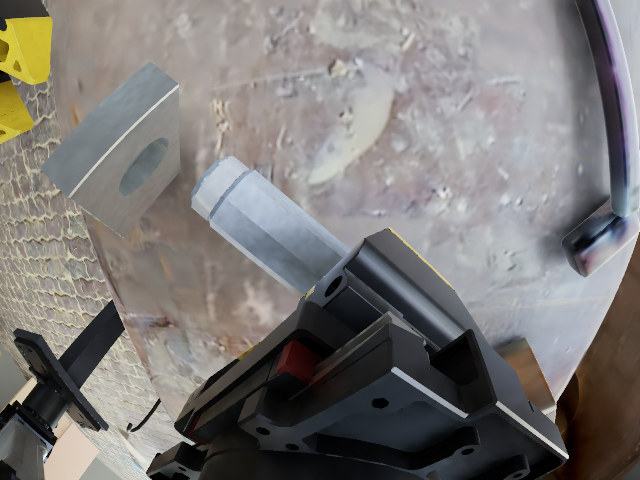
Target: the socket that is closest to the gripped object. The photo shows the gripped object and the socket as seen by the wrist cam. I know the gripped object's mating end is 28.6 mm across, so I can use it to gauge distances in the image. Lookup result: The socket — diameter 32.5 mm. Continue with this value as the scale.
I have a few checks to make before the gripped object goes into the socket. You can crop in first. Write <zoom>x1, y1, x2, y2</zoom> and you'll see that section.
<zoom>10, 0, 340, 330</zoom>
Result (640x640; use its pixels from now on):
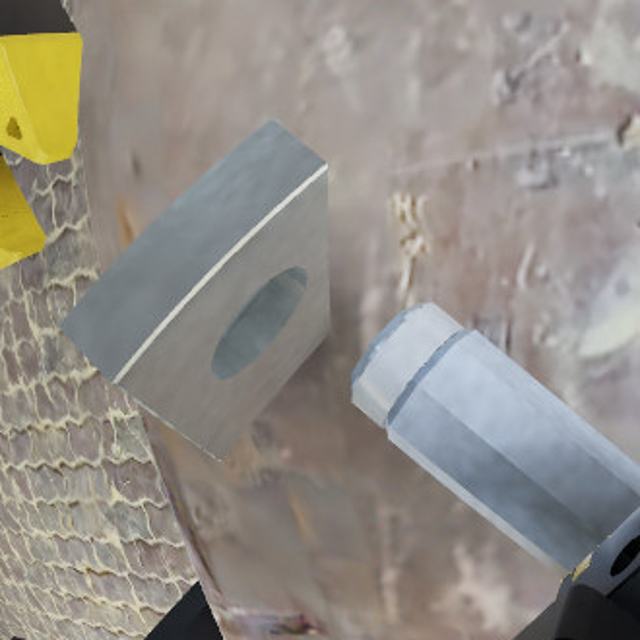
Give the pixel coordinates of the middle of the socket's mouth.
(260, 323)
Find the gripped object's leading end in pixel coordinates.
(384, 345)
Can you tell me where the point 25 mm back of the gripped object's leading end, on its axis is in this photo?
(468, 415)
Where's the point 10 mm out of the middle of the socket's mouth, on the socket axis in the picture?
(290, 350)
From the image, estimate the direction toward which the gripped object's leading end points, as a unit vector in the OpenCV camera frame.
[-0.76, -0.63, -0.17]
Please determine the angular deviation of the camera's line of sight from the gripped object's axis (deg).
77
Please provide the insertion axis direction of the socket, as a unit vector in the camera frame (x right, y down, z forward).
[-0.75, -0.62, -0.23]
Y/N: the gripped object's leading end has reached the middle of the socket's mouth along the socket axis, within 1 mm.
no
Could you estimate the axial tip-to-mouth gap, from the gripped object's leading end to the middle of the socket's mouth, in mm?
27.0
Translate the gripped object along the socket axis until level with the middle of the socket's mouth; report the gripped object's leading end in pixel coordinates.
(299, 273)
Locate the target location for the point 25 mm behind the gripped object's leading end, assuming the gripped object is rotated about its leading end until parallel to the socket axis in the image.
(468, 415)
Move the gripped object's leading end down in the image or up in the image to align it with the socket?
down
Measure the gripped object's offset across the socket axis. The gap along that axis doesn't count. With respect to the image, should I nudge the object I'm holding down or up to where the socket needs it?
down
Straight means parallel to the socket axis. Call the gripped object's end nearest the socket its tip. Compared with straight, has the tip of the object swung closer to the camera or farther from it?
farther
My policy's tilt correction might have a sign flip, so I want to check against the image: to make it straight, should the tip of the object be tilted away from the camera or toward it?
The tip should be tilted toward the camera.
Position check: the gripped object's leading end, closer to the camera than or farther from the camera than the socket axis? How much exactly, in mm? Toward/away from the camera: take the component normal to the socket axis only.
1.2 mm closer
